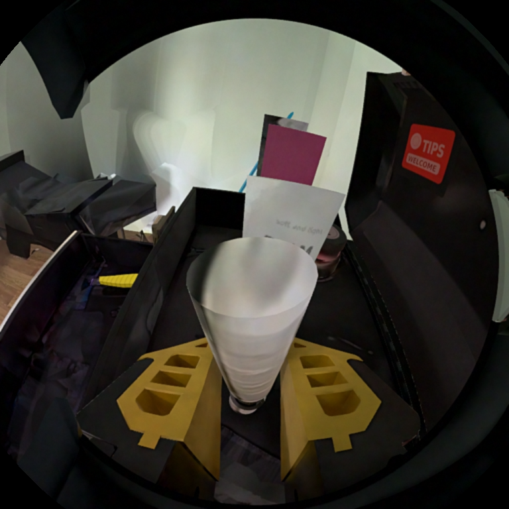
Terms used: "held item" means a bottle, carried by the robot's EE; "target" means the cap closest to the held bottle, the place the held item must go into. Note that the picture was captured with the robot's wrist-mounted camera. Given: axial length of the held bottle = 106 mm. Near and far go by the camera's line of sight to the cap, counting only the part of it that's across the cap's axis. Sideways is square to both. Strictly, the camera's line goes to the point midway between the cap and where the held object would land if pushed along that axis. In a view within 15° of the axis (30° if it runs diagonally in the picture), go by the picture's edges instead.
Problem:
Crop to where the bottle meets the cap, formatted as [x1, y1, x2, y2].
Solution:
[200, 340, 300, 440]
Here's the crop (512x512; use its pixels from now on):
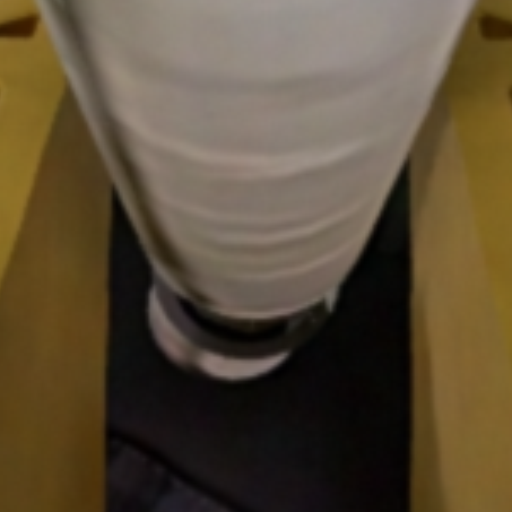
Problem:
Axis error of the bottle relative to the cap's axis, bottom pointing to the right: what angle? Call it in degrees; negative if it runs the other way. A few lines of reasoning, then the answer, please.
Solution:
Bottom at (249, 269)
50 mm back along its center line: (254, 119)
If it were straight, that would be at (329, 123)
The difference has a component of 67.9 px to the left
At about 11.6 px/mm, that's 67.9 / 11.6 = 5.9 mm
Its top leans asin(5.9 / 50) = 7° that way, so its bottom points to the right
So: +7
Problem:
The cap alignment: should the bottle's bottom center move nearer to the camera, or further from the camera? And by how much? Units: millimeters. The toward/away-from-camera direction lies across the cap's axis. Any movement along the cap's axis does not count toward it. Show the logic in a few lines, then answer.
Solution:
Bottom at (249, 269), cap at (245, 274)
Gap along the axis ≈ 3.6 mm
Pushed straight in, it lands at (245, 276)
Its miss has a component of 1.5 px nearer to the camera
Scale that way ≈ 7.24 px/mm
Offset = 1.5 / 7.24 = 0.2 mm
So: 0.2 mm further
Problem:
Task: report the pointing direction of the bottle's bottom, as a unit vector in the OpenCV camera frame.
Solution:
[-0.03, 0.78, 0.62]
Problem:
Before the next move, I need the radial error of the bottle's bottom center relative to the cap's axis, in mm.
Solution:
0.2
